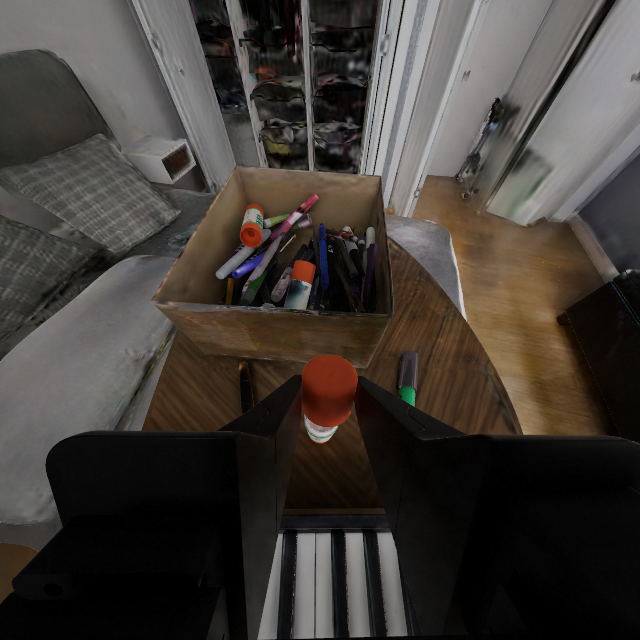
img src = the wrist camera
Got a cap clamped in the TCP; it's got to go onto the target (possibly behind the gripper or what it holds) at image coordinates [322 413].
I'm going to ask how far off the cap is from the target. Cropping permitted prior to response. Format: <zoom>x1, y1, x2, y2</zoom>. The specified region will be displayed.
<zoom>270, 370, 370, 470</zoom>
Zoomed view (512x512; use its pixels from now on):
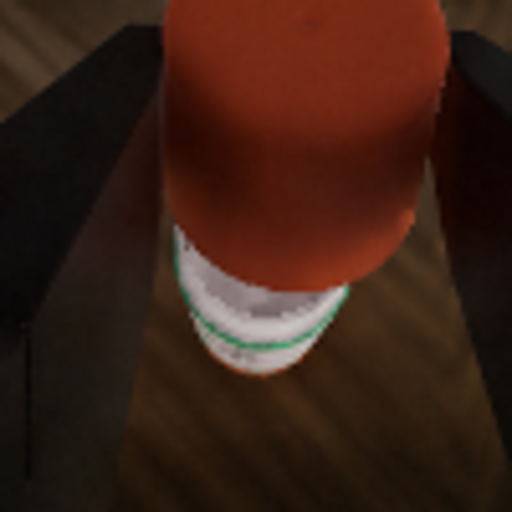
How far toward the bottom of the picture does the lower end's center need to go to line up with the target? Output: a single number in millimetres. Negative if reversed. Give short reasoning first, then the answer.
Lower end at x=291, y=167, target at x=266, y=222
Gap along the axis ≈ 33.4 mm
Pushed straight on, it lands at x=281, y=221
Its miss has a component of 0.6 px toward the top of the picture
Scale that way ≈ 8.52 px/mm
Offset = 0.6 / 8.52 = 0.1 mm
Final answer: 0.1
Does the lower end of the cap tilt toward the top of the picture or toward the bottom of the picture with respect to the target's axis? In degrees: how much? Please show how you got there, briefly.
Lower end at x=291, y=167
20 mm back along its center line: x=304, y=41
If it were straight, that would be at x=300, y=118
The difference has a component of 81.7 px toward the top of the picture
At about 11.49 px/mm, that's 81.7 / 11.49 = 7.1 mm
Its top leans asin(7.1 / 20) = 21° that way, so its lower end points toward the bottom of the picture
Final answer: Down, 21°
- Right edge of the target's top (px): x=358, y=222
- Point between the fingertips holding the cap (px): x=294, y=80
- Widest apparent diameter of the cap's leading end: 258 px
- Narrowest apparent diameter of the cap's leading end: 231 px
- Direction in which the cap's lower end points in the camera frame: [-0.04, 0.80, 0.60]
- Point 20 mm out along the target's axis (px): x=270, y=192
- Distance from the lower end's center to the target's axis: 1.9 mm
